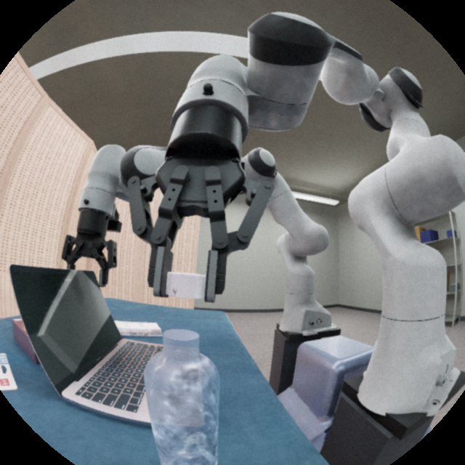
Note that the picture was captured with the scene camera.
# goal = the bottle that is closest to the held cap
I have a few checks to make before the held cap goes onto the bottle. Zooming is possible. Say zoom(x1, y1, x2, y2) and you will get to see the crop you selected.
zoom(110, 250, 230, 370)
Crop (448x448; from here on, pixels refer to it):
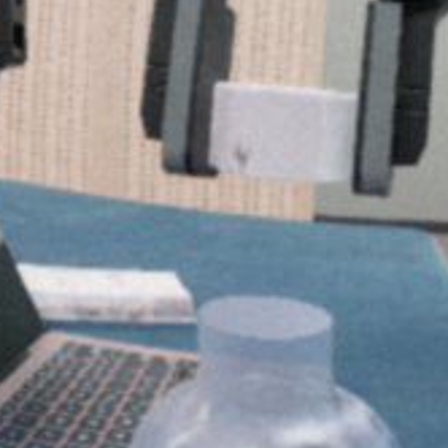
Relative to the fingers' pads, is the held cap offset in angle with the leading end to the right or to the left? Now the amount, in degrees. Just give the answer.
0°
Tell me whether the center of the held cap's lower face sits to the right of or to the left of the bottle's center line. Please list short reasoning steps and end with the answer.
Leading end at (285, 170), bottle at (265, 315)
Gap along the axis ≈ 27.3 mm
Pushed straight on, it lands at (280, 293)
Its miss has a component of 14.1 px to the right
Scale that way ≈ 4.93 px/mm
Offset = 14.1 / 4.93 = 2.9 mm
So: Right
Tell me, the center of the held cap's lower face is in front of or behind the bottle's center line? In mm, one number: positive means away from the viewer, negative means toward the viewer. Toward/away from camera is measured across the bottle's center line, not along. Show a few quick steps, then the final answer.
Leading end at (285, 170), bottle at (265, 315)
Gap along the axis ≈ 27.3 mm
Pushed straight on, it lands at (280, 293)
Its miss has a component of 22.5 px away from the viewer
Scale that way ≈ 1.46 px/mm
Offset = 22.5 / 1.46 = 15.4 mm
So: 15.4
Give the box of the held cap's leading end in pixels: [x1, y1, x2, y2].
[209, 158, 361, 183]
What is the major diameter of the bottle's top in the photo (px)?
136
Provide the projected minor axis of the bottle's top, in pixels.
42
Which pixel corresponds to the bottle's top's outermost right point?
(333, 319)
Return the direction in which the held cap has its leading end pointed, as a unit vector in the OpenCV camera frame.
[-0.07, 0.98, -0.20]
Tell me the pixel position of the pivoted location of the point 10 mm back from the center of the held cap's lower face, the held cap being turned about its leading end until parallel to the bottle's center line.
(287, 122)
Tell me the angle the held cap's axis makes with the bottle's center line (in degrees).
1
